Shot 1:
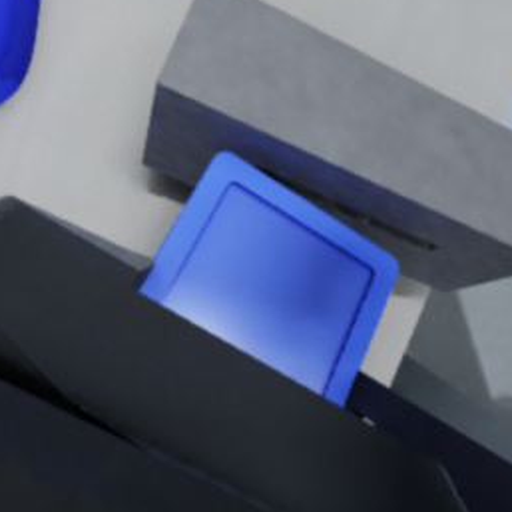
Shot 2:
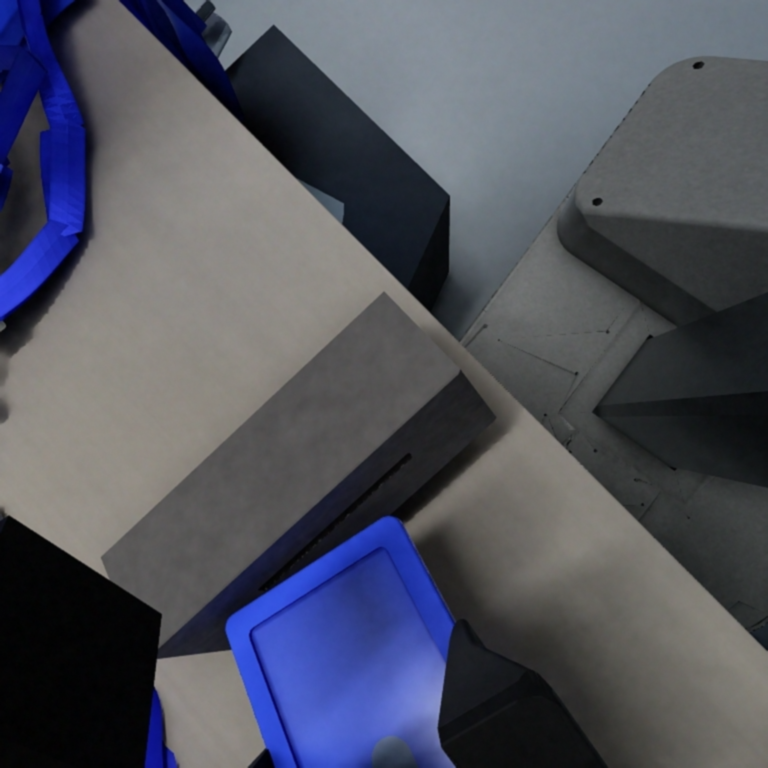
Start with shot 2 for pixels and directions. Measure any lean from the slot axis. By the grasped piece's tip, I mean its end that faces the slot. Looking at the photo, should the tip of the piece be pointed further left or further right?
It should be pointed further left.
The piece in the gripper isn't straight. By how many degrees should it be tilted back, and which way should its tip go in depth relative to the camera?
5°, tip away from the camera
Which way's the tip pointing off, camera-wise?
Toward the camera.
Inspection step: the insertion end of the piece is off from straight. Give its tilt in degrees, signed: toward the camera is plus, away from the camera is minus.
5°
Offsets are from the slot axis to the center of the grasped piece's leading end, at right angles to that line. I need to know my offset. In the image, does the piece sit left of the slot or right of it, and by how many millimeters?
Left of it, 15.2 mm
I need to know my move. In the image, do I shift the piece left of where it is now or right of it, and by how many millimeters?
Right of it, 15.2 mm
